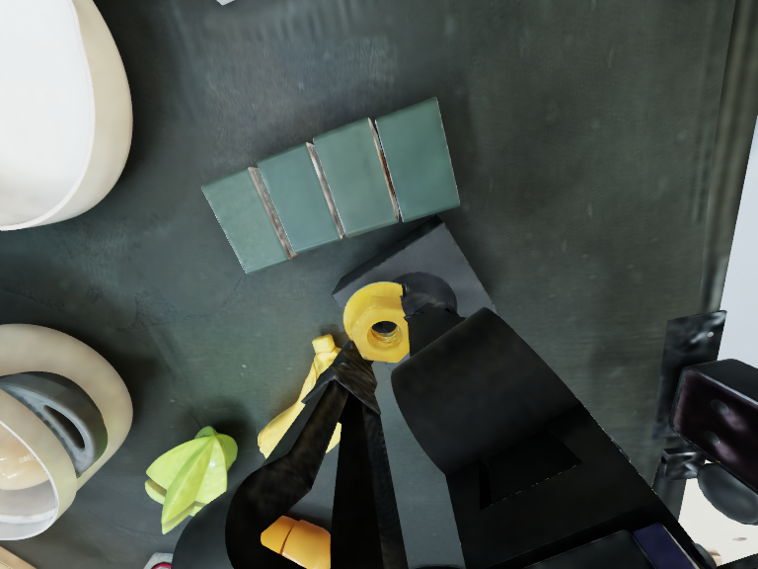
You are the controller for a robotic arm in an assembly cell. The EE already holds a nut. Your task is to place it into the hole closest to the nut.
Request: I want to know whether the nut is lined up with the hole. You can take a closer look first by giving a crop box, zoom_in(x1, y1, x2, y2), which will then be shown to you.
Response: zoom_in(220, 180, 490, 450)
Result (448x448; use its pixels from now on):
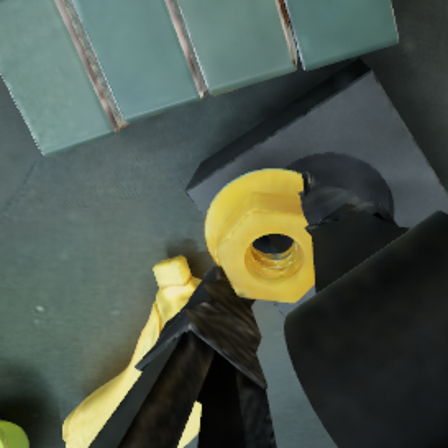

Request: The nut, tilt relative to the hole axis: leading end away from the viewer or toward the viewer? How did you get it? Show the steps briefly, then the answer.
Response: If it were straight, the nut would be seen about 27° from end-on
It's seen about 31° from end-on
Its back end leans 31 - 27 = 4° away from the viewer, so its leading end points toward the viewer
Answer: toward

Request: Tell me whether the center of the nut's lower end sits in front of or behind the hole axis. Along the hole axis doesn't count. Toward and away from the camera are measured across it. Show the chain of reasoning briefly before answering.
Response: Leading end at (273, 231), hole at (327, 214)
Gap along the axis ≈ 12.5 mm
Pushed straight in, it lands at (275, 210)
Its miss has a component of 5.2 px toward the viewer
Scale that way ≈ 3.29 px/mm
Offset = 5.2 / 3.29 = 1.6 mm
Answer: in front

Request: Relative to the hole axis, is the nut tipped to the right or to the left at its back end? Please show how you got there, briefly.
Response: Leading end at (273, 231)
10 mm back along its center line: (274, 253)
If it were straight, that would be at (271, 250)
The difference has a component of 2.9 px to the right
At about 4.3 px/mm, that's 2.9 / 4.3 = 0.7 mm
Its back end leans asin(0.7 / 10) = 4° that way, so its leading end points to the left
Answer: right
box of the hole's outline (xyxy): [262, 152, 394, 271]
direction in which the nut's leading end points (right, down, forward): [-0.01, -0.40, 0.92]
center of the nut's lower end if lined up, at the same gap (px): (330, 236)
